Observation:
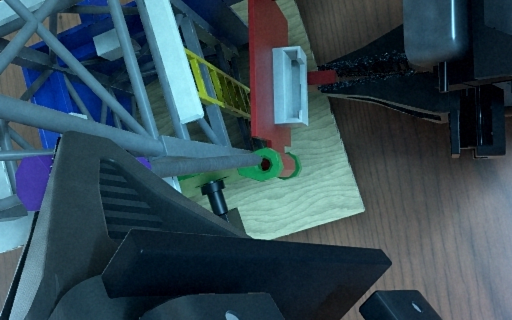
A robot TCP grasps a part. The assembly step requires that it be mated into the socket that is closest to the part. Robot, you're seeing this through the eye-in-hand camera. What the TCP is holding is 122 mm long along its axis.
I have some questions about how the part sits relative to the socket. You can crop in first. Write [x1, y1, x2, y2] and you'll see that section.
[200, 110, 300, 210]
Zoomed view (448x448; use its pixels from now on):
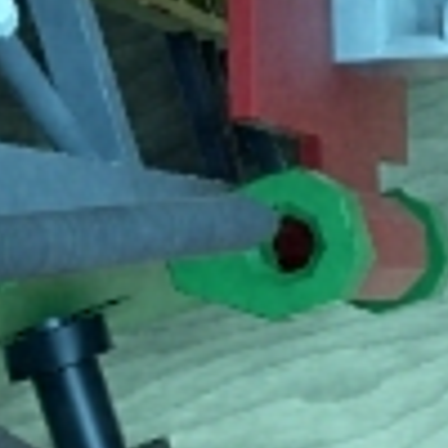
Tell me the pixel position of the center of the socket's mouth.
[283, 244]
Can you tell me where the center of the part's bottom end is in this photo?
[271, 219]
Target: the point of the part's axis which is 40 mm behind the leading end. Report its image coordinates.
[47, 243]
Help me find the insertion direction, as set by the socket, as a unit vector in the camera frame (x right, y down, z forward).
[0.24, 0.03, 0.97]
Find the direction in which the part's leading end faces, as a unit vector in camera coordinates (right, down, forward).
[0.52, -0.06, 0.85]
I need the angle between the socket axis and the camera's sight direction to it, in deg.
13°
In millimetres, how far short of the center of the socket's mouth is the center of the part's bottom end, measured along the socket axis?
Can't tell exactly from nearly end-on: probably 11 to 39 mm. A side view would settle it.
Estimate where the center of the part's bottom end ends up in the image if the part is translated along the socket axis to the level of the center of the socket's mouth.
[311, 224]
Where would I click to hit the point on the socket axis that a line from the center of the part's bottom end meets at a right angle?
[241, 240]
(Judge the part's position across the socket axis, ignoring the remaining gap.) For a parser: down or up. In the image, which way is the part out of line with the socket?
up
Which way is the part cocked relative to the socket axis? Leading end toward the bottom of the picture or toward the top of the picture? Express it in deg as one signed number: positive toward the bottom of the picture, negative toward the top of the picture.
-5
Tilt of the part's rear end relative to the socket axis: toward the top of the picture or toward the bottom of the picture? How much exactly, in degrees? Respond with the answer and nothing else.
down, 5°
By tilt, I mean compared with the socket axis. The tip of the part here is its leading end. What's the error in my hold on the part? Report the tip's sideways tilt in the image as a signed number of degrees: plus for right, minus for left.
17°
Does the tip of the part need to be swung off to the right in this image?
No.
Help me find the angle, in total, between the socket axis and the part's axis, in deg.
18°
